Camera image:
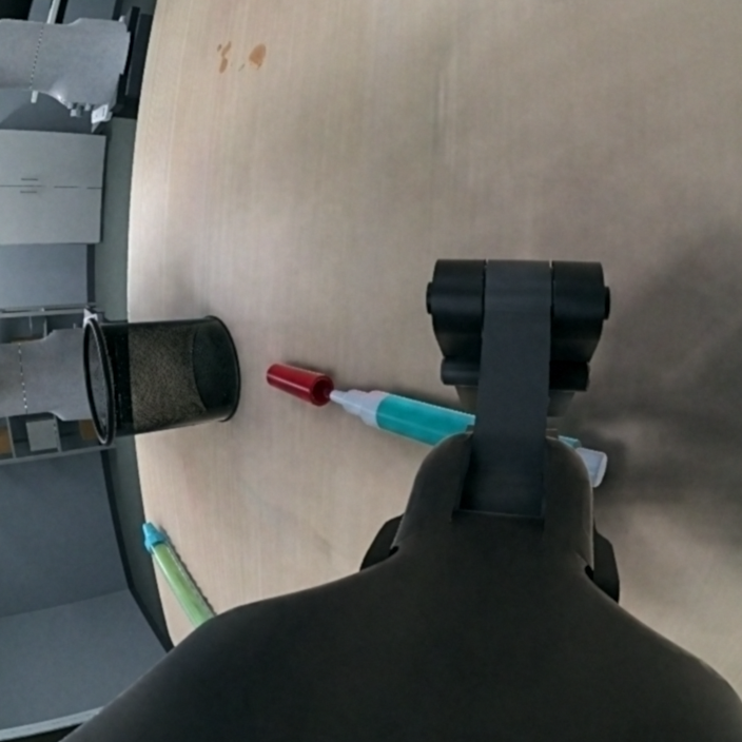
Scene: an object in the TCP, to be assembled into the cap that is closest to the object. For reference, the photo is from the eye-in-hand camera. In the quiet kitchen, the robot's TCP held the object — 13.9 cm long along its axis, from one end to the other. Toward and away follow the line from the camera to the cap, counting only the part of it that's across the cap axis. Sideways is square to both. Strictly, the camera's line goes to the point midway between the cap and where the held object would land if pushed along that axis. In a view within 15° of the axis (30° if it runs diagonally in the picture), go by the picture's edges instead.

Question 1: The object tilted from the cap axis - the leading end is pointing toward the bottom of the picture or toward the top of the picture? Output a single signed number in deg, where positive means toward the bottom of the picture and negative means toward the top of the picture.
0

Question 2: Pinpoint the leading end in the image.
(324, 392)

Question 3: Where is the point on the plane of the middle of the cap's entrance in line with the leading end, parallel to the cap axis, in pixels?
(319, 390)

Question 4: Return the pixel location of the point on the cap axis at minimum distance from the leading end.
(327, 392)

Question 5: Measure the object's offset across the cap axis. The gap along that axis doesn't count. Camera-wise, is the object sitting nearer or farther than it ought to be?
nearer

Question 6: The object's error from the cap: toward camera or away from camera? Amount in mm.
Toward camera, 2 mm.

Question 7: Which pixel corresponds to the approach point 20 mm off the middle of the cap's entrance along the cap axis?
(348, 399)

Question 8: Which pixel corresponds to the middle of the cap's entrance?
(322, 390)

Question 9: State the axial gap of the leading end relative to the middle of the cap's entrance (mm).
5 mm

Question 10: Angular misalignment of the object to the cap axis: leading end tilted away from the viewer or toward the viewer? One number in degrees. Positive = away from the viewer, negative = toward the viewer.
1

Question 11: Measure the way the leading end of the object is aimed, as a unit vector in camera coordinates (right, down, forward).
[-0.67, -0.07, 0.74]
